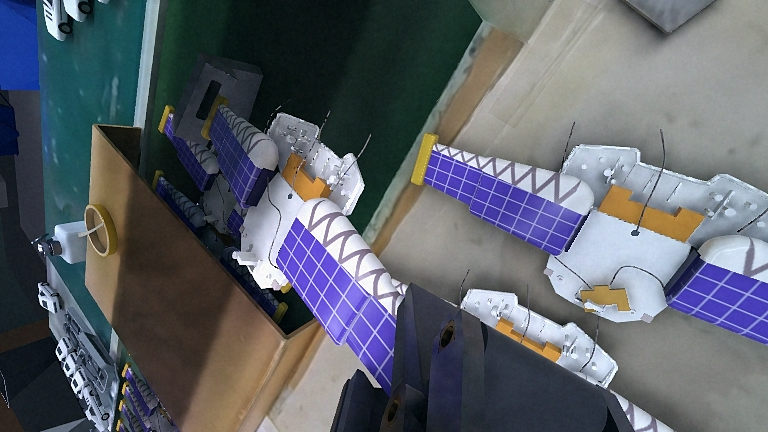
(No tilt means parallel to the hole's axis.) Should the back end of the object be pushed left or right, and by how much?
Left, 7°
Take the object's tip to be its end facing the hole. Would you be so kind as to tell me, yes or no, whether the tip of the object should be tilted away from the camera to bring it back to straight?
No
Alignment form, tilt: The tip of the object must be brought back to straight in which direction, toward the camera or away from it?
The tip must be brought back 3° toward the camera.
